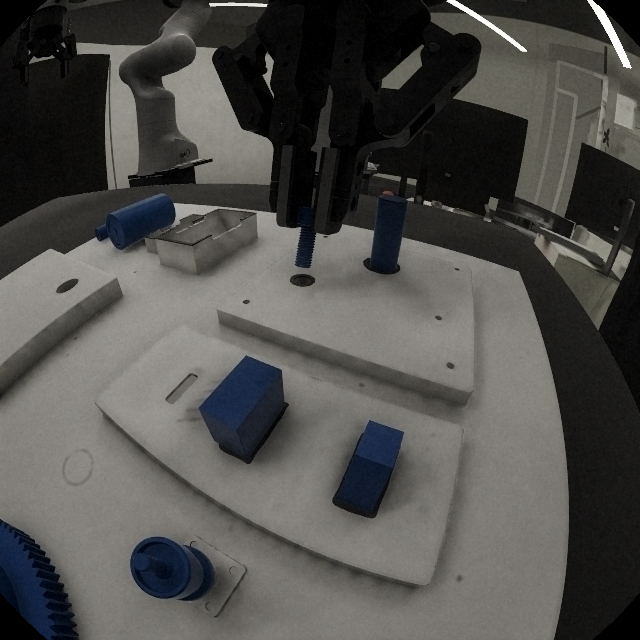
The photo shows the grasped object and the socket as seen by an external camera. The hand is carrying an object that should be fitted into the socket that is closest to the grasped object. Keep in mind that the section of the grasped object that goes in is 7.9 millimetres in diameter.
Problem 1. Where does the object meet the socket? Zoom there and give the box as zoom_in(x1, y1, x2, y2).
zoom_in(240, 150, 380, 290)
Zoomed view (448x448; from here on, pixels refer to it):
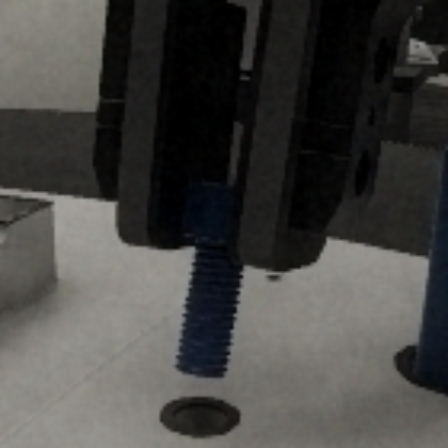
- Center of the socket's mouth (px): (200, 415)
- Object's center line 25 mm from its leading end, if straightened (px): (202, 211)
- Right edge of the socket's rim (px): (228, 416)

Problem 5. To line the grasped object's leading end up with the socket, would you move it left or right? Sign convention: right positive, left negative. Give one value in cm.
0.00

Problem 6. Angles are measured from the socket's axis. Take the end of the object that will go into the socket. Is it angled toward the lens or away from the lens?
Toward the lens

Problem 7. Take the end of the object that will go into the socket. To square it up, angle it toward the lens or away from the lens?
Away from the lens
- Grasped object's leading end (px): (200, 372)

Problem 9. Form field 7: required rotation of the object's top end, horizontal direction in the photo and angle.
Left, 8°

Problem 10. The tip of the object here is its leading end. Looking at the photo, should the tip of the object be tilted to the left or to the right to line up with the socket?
To the right.

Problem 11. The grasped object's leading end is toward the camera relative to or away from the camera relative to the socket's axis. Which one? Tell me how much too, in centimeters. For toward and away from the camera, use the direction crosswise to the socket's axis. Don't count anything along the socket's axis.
Toward, 0.39 cm
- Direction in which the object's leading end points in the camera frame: [-0.17, 0.92, 0.35]
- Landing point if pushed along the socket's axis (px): (199, 428)
